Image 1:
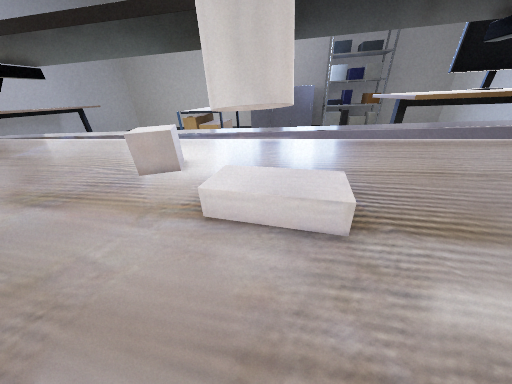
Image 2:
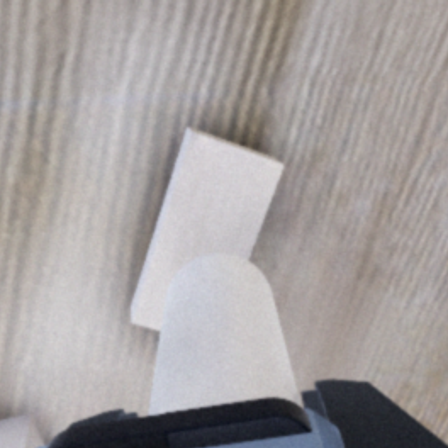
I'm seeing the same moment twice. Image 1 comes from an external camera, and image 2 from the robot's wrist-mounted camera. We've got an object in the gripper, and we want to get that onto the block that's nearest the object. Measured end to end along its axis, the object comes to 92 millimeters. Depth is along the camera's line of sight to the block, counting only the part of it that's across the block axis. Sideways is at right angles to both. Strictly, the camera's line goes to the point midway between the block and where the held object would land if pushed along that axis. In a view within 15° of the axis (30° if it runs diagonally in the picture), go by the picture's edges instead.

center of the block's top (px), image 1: (274, 178)
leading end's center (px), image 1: (252, 108)
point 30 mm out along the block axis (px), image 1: (275, 103)
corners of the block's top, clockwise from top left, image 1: (196, 187), (225, 164), (344, 170), (357, 202)
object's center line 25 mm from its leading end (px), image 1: (246, 21)
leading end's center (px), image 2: (219, 305)
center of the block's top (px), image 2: (204, 247)
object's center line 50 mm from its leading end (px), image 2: (223, 389)
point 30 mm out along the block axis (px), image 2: (217, 276)
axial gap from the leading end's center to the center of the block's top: 29 mm
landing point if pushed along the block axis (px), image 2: (207, 274)
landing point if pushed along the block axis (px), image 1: (255, 180)

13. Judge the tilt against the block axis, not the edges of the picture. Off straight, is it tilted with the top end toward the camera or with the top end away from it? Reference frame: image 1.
Top away

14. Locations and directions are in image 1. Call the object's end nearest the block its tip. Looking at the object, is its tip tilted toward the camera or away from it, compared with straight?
toward

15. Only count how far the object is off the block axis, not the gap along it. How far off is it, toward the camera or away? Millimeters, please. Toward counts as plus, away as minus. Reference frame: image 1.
+2 mm

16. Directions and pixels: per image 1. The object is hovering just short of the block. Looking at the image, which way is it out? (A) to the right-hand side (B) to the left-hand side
B

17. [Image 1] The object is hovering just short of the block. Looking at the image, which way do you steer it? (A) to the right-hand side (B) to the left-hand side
A

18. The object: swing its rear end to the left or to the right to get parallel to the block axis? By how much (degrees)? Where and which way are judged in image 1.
right, 2 deg

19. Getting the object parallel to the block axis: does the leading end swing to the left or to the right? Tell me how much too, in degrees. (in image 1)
left, 2 deg
